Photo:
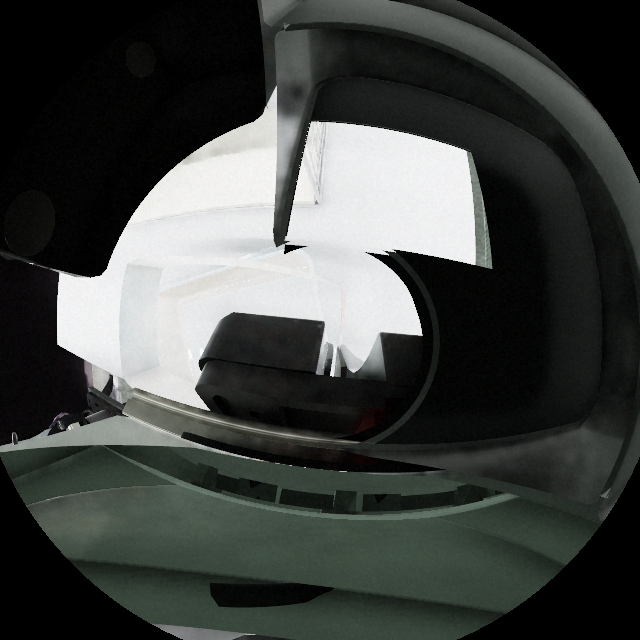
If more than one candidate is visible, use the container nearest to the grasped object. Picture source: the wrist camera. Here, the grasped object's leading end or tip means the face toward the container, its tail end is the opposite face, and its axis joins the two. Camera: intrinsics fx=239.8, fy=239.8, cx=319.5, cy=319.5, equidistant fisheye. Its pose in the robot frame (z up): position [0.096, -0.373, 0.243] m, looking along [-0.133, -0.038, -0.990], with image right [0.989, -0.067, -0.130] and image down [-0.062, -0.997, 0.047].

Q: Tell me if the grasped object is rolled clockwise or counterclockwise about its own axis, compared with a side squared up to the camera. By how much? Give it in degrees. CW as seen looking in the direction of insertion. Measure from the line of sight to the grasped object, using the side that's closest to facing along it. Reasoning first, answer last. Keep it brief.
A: Across its leading end, its midline runs from (229, 394) to (238, 265)
Square to the camera, that would run from (252, 395) to (214, 269)
So it's rolled about 24° clockwise
Final answer: Clockwise, 24°
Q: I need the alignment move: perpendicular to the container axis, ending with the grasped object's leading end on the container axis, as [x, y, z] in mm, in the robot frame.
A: [-17.8, -3.5, 0.0]
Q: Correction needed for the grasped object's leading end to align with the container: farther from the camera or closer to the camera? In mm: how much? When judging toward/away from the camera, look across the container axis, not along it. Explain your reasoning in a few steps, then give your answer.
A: Leading end at (231, 333), container at (217, 337)
Gap along the axis ≈ 5.6 mm
Pushed straight in, it lands at (234, 332)
Its miss has a component of 17.4 px closer to the camera
Scale that way ≈ 0.96 px/mm
Offset = 17.4 / 0.96 = 18.1 mm
Final answer: Farther, 18.1 mm
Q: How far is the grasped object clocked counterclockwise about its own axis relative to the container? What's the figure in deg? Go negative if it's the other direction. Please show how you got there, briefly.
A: Across its leading end, its midline runs from (229, 394) to (238, 265)
Matched to the container, that would run from (247, 396) to (219, 268)
So it's rolled about 19° clockwise
Final answer: -19
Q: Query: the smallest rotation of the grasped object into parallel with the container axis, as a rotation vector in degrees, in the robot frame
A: [-2, 0, 0]
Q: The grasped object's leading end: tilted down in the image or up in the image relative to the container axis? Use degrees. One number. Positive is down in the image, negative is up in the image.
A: -2
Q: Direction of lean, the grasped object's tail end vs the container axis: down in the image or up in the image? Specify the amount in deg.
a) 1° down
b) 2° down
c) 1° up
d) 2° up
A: b
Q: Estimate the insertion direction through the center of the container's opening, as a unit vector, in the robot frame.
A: [0.00, 0.00, -1.00]
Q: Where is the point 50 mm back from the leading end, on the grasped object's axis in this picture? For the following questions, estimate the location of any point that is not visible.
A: (197, 344)
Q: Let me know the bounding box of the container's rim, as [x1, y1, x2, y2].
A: [143, 247, 333, 401]
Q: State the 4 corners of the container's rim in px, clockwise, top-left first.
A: (143, 298), (306, 247), (333, 388), (164, 401)
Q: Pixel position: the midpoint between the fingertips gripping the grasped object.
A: (334, 342)
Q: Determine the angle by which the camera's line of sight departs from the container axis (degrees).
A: 33°
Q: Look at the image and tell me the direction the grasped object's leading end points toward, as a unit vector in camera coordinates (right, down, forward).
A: [0.13, -0.09, 0.99]
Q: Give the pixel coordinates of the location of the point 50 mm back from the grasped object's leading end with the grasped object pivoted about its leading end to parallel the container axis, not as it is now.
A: (196, 341)
